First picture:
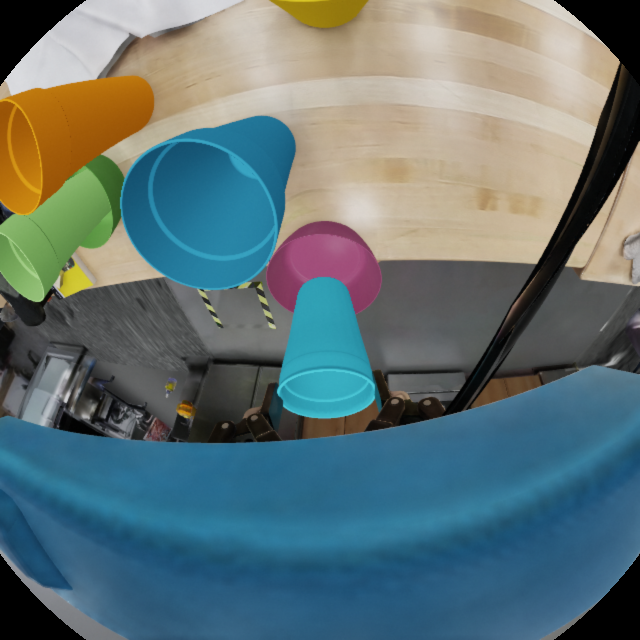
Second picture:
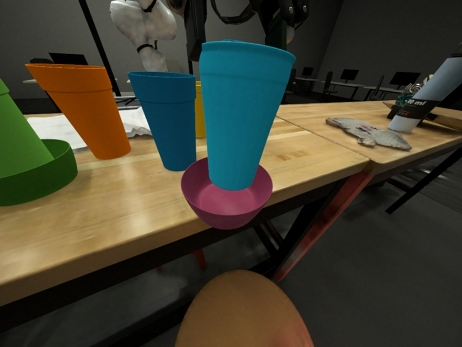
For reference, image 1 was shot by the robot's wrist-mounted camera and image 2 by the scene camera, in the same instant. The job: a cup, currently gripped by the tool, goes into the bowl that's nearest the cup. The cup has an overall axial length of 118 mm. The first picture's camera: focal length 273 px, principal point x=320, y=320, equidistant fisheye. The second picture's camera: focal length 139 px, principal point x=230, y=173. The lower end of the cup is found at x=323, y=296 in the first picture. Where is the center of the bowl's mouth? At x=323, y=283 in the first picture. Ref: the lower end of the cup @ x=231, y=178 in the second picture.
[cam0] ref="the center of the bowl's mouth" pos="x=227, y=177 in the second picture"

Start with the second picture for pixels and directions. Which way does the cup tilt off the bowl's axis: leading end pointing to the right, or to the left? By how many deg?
left, 2 degrees
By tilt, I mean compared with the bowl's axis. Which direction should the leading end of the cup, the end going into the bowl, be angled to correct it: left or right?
right
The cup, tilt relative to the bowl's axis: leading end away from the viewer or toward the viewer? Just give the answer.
toward
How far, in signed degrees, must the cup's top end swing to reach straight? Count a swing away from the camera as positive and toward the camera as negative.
-6°
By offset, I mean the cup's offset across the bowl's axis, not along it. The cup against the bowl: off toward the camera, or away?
toward the camera
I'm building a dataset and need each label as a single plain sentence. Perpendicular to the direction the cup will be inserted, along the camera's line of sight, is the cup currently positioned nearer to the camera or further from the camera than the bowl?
It is positioned nearer to the camera.
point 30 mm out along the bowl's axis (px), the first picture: x=321, y=303
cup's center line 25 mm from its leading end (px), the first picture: x=324, y=312
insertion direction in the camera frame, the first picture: [0.06, -0.76, 0.65]
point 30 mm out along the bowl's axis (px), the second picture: x=228, y=158
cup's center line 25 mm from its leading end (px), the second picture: x=233, y=160
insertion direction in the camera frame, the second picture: [-0.06, 0.79, 0.61]
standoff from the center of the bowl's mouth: 8.1 mm
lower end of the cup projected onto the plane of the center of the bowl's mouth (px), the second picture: x=230, y=182
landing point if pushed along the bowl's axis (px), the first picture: x=324, y=291
